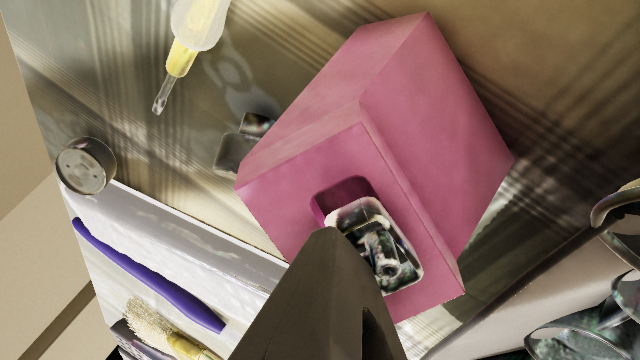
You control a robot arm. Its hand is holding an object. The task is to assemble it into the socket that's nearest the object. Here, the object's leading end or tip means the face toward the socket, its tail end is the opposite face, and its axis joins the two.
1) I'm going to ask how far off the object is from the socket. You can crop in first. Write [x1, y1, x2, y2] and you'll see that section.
[270, 130, 460, 320]
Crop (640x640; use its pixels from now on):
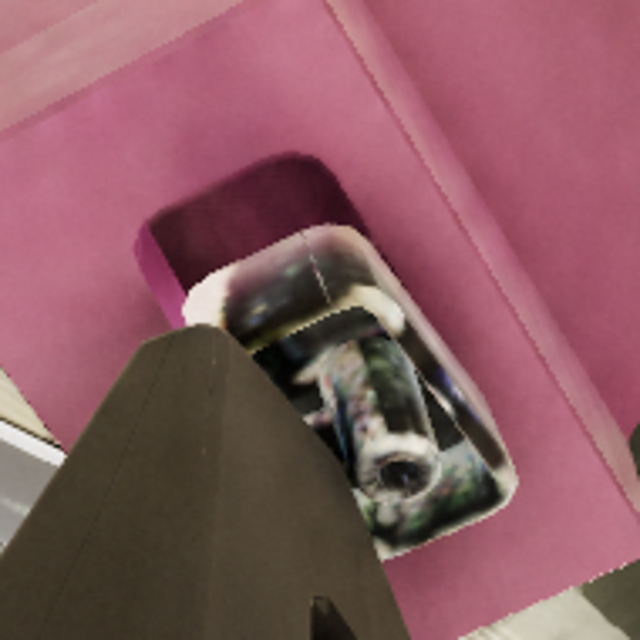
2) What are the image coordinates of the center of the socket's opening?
(294, 321)
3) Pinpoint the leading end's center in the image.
(336, 351)
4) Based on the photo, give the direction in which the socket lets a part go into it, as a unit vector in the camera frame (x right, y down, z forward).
[0.01, -0.46, 0.89]
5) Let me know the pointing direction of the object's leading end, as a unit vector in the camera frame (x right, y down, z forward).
[-0.10, -0.60, 0.80]
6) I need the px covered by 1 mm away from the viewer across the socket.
15.1
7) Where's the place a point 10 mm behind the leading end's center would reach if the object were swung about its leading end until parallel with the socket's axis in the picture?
(348, 457)
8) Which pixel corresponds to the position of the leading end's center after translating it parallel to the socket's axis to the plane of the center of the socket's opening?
(332, 313)
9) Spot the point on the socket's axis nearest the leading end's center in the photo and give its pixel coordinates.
(297, 360)
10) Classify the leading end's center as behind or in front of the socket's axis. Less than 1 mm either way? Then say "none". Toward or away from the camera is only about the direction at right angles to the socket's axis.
none
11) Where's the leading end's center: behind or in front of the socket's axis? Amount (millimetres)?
in front, 0.3 mm
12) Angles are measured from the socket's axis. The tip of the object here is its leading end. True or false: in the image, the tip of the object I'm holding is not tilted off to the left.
False
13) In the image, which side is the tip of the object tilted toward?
Left
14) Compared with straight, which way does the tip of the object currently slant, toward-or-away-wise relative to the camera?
Toward the camera
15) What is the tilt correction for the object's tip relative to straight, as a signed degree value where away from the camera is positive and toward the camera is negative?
+9.8°
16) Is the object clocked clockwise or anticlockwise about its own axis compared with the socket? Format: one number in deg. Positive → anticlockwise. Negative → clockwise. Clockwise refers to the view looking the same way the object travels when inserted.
0.6
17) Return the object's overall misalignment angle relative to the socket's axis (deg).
11.1°
